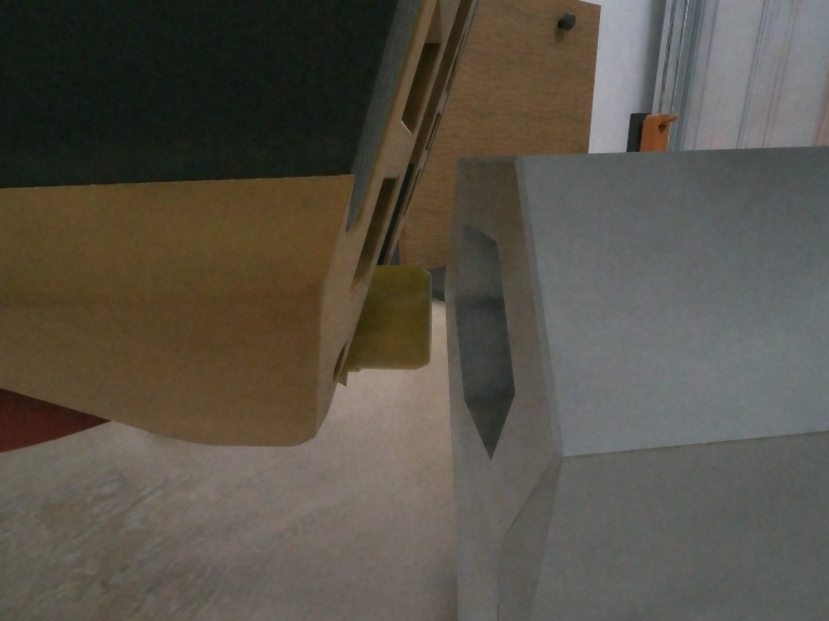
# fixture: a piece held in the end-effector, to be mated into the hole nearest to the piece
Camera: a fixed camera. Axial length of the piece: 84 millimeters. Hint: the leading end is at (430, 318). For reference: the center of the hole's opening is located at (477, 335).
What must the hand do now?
Tilt the piece's back end 4.9° down in the image and 9.0° toward the camera, pivoting on its leading end. Move the piece 2.9 mm down in the image and 3.6 mm toward the camera. Then guide it straight in.
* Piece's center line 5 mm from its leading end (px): (396, 317)
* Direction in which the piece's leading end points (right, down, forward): [1.00, 0.02, -0.06]
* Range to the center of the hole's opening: 6.3 cm
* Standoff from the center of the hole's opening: 5.8 mm
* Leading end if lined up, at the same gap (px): (435, 338)
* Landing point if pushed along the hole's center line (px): (470, 315)
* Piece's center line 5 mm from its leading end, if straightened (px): (396, 320)
